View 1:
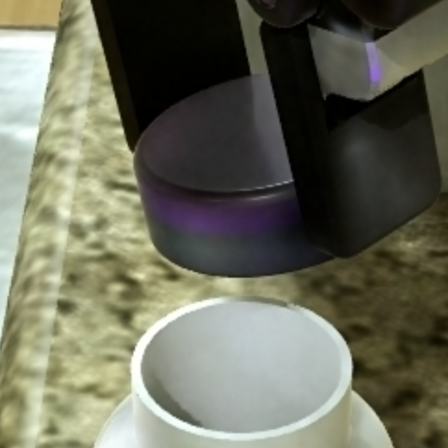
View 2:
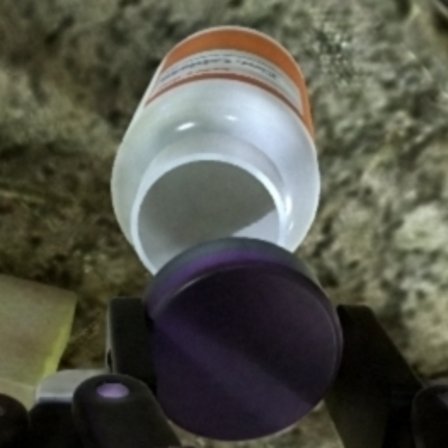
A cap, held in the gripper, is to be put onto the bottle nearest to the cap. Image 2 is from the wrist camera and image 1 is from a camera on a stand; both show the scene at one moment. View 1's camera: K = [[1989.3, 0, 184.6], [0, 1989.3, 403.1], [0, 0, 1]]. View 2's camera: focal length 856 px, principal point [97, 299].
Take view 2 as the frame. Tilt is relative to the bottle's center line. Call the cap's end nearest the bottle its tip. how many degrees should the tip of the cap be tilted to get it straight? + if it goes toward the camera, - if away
+4°
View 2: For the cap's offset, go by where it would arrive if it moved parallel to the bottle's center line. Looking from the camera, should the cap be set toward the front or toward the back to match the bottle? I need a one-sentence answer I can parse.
It should be set toward the front.
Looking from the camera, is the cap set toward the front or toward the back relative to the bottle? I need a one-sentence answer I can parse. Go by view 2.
It is set toward the back.
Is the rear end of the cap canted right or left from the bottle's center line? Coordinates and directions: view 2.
right
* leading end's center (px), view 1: [276, 208]
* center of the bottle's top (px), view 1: [241, 365]
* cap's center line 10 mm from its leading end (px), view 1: [264, 150]
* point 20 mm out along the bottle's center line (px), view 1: [239, 261]
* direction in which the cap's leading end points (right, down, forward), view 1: [0.20, 0.80, 0.56]
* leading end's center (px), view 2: [229, 326]
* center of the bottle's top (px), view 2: [207, 227]
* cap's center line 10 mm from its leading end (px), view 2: [238, 349]
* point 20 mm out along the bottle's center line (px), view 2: [201, 267]
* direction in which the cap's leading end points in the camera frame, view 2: [-0.02, -0.42, 0.91]
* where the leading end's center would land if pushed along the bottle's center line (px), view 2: [233, 283]
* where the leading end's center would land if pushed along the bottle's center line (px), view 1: [276, 309]
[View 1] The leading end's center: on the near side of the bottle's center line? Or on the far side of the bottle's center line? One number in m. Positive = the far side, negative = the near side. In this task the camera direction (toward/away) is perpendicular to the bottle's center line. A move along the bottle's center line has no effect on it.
0.0135
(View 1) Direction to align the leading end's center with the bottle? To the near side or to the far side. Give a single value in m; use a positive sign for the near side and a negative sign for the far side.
0.0135
